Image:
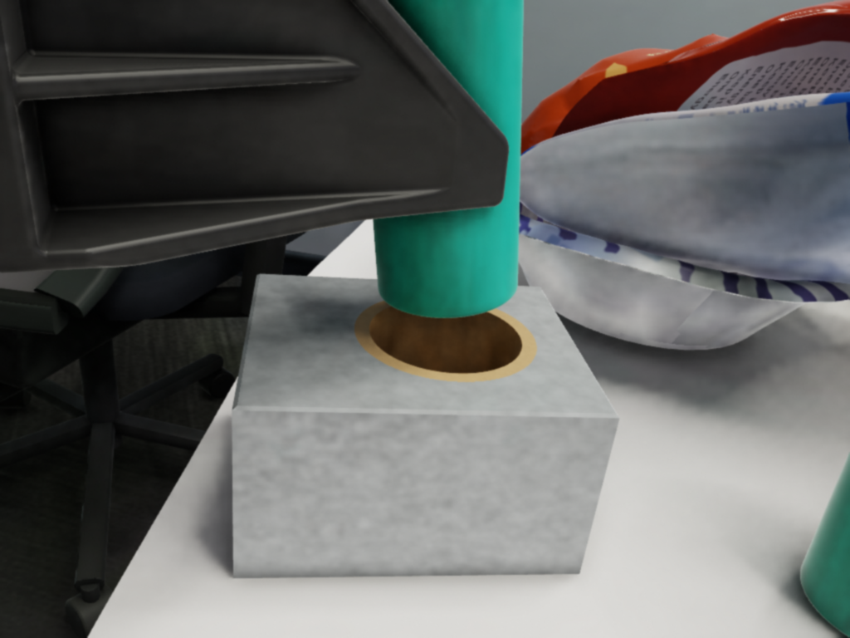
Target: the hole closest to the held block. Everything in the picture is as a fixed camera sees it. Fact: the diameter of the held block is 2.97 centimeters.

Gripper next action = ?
Tilt the held block's tail end 8 deg right and 2 deg away from the camera, pivoting on its bottom. Shift the held block 4 mm toward the camera. Then push it straight in.
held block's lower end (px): (447, 287)
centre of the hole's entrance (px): (445, 333)
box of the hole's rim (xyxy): [369, 300, 521, 373]
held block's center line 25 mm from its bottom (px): (444, 173)
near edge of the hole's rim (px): (441, 372)
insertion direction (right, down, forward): [-0.10, 0.89, 0.44]
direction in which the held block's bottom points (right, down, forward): [0.04, 0.88, 0.47]
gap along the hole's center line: 9 mm
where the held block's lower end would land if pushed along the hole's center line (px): (442, 326)
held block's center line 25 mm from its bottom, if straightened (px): (462, 173)
